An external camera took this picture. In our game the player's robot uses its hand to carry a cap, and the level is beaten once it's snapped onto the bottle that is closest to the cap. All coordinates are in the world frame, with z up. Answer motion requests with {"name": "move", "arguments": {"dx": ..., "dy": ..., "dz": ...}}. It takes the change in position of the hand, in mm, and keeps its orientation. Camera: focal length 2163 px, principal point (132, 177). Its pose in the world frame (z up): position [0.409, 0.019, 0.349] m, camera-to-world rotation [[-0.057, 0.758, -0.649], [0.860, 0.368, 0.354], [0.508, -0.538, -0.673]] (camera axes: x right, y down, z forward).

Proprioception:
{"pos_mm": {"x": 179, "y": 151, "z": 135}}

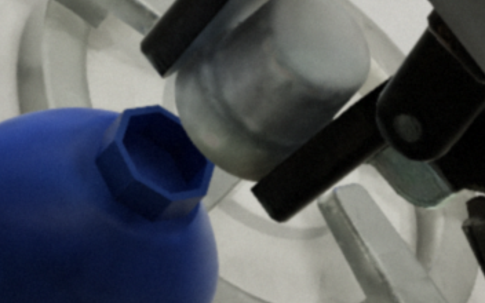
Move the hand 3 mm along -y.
{"name": "move", "arguments": {"dx": 0, "dy": -3, "dz": 0}}
